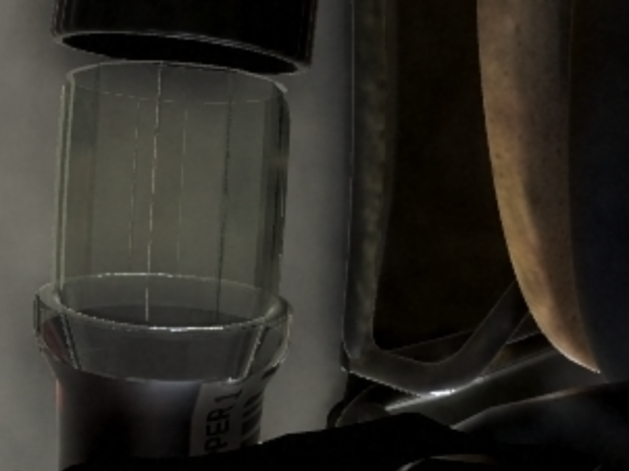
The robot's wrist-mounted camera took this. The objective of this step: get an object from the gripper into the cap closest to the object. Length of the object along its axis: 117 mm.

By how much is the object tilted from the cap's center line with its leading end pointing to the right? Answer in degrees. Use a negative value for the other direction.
-3
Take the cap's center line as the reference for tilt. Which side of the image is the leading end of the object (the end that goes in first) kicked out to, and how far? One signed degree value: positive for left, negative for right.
3°
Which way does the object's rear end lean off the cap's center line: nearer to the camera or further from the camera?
Nearer
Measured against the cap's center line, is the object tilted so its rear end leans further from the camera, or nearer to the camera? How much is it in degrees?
7° nearer
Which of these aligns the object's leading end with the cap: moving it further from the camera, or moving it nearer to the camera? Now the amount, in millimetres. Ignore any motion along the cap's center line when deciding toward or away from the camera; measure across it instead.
Hard to tell from this view: somewhere between 2 mm nearer and 11 mm further. I'd look again from closer, or from another side.
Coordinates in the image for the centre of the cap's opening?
(179, 55)
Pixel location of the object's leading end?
(176, 85)
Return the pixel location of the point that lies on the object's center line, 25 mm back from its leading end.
(167, 236)
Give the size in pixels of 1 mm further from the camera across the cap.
0.7
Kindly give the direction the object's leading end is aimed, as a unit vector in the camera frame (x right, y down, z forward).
[0.06, -1.00, -0.01]
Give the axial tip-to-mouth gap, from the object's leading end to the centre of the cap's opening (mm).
5
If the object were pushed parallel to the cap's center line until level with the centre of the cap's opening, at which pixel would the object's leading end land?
(180, 54)
